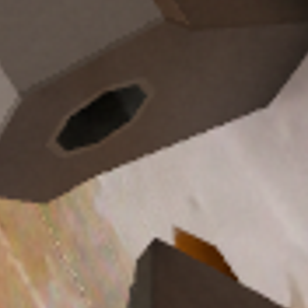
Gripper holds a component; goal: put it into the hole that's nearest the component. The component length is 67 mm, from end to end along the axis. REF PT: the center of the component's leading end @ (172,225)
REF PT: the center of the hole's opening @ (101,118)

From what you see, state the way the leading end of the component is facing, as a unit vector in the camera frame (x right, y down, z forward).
[-0.53, -0.79, 0.32]

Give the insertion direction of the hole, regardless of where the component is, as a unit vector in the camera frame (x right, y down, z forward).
[-0.52, -0.75, 0.41]

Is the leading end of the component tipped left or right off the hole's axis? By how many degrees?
0°

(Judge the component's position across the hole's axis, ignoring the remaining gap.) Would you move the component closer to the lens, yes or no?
Yes

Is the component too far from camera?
Yes

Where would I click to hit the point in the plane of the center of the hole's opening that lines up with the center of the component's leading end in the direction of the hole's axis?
(108,126)

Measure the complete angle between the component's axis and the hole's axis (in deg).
6°
